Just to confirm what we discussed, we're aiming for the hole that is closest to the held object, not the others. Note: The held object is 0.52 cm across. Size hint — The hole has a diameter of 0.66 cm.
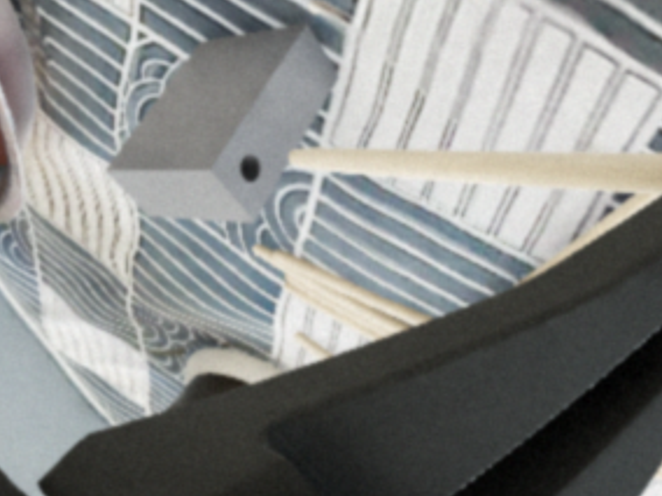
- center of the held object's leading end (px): (294, 157)
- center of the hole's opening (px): (250, 168)
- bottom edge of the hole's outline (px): (250, 182)
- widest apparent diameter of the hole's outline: 28 px
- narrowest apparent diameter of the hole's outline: 20 px
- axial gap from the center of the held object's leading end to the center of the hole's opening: 9.9 mm
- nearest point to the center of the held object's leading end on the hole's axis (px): (280, 167)
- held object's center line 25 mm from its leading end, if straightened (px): (381, 154)
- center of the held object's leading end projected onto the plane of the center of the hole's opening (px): (263, 158)

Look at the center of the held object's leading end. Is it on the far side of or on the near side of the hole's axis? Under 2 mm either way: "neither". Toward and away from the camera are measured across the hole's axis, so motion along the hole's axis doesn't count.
far side

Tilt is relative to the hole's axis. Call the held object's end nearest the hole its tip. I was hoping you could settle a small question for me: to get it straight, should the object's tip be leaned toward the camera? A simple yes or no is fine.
Yes

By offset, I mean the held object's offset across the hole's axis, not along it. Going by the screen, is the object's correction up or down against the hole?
The correction is down on the screen.

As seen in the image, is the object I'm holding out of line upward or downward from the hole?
upward

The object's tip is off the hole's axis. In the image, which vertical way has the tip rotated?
Up

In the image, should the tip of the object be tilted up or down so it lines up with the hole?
down
